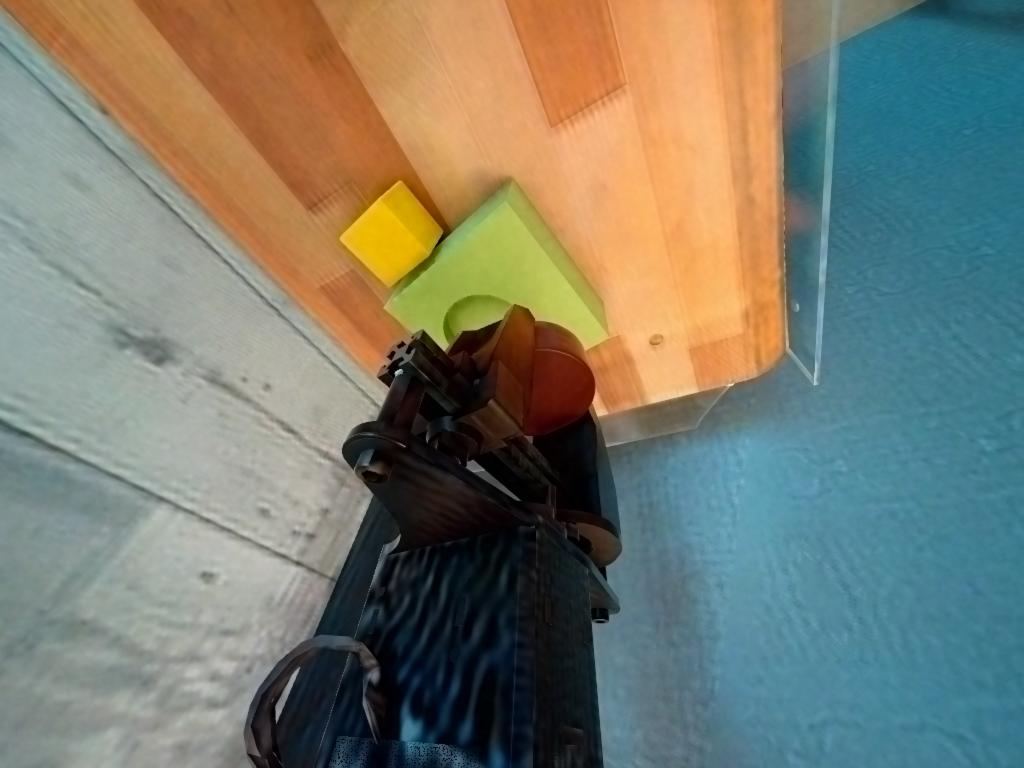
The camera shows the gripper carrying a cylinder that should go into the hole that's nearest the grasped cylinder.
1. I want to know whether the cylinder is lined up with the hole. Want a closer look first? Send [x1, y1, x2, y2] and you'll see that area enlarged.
[370, 130, 750, 510]
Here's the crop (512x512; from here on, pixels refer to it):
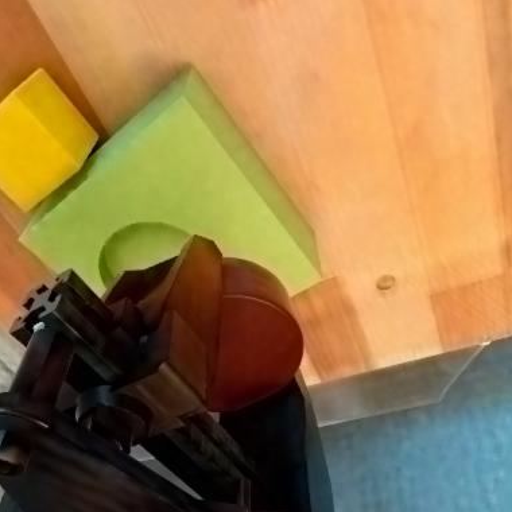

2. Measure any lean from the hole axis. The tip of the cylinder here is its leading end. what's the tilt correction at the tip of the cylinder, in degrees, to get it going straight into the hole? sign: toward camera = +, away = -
+4.0°

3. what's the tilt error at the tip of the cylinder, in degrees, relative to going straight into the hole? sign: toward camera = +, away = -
-4.0°

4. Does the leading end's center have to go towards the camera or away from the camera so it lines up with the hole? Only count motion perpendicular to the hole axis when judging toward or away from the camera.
Away

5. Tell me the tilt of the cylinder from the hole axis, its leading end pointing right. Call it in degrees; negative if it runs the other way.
-7.5

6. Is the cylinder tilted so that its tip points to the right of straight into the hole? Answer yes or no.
no
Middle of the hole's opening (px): (155, 273)
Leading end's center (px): (217, 319)
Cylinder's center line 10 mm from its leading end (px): (221, 343)
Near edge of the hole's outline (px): (161, 222)
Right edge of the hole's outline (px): (212, 283)
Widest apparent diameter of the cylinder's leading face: 148 px
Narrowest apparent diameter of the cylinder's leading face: 117 px
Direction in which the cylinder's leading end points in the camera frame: [-0.05, -0.65, 0.76]

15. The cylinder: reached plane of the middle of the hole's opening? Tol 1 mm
No
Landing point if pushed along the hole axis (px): (223, 240)
